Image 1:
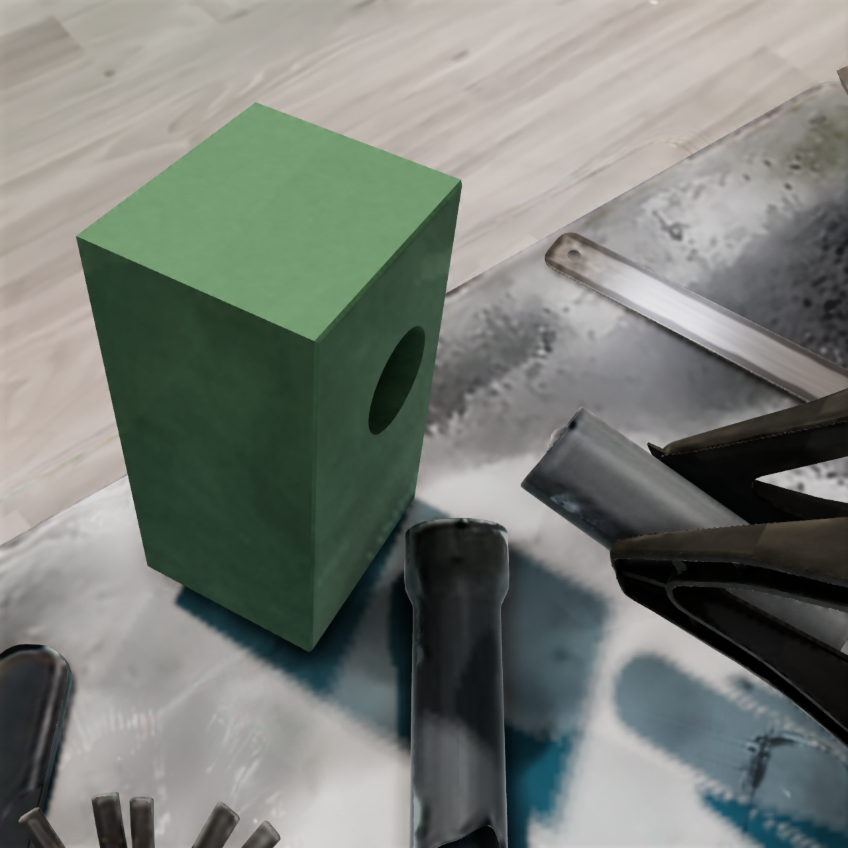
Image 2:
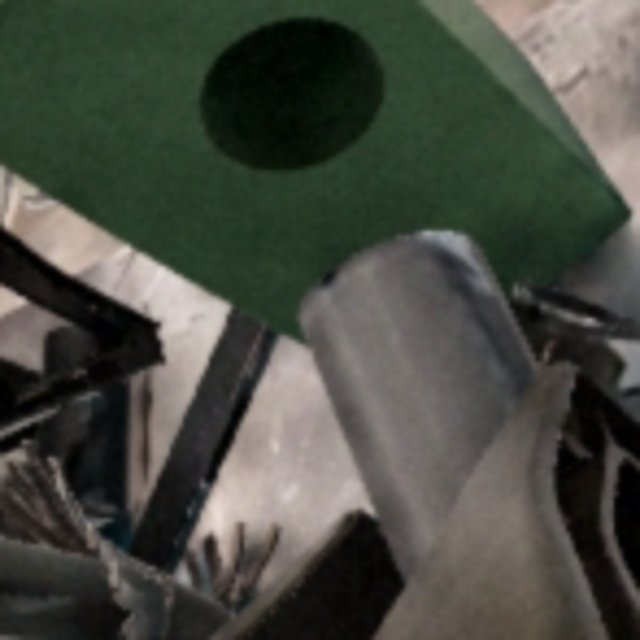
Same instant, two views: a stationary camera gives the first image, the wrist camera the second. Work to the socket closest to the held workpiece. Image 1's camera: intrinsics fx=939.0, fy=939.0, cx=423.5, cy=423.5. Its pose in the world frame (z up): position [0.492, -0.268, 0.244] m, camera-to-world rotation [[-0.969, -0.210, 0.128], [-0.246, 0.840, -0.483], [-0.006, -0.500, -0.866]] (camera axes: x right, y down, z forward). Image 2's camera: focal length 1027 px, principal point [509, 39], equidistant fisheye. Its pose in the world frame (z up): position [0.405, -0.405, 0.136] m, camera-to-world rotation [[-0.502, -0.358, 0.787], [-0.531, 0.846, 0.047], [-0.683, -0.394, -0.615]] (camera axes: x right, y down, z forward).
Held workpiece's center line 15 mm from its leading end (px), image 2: [438, 396]
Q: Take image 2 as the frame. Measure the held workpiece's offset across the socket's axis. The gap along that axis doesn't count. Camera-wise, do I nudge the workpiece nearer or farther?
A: nearer
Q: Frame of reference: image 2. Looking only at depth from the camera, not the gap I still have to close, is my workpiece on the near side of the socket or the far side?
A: It's on the far side.
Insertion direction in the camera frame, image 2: [-0.36, -0.54, 0.76]
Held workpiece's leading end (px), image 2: [387, 281]
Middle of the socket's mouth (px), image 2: [293, 98]
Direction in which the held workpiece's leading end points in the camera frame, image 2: [-0.41, -0.70, 0.58]
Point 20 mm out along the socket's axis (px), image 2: [326, 194]
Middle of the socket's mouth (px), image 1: [397, 380]
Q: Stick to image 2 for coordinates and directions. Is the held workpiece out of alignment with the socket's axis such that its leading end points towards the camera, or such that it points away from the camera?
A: Towards
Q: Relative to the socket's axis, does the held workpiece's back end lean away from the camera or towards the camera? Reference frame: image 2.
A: Away
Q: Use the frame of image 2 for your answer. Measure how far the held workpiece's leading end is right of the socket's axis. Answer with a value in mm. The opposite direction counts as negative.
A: 3
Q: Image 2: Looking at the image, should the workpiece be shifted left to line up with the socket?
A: Yes
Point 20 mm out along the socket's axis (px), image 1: [478, 416]
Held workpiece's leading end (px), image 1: [548, 444]
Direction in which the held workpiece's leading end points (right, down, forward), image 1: [-0.81, -0.58, 0.11]
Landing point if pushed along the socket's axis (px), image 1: [402, 380]
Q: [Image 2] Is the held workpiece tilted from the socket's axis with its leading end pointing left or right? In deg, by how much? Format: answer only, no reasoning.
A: 1 deg left
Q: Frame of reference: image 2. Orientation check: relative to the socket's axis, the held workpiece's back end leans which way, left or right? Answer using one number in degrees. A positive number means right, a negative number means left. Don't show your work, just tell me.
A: 1
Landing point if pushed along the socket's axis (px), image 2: [315, 94]
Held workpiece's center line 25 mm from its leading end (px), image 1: [644, 513]
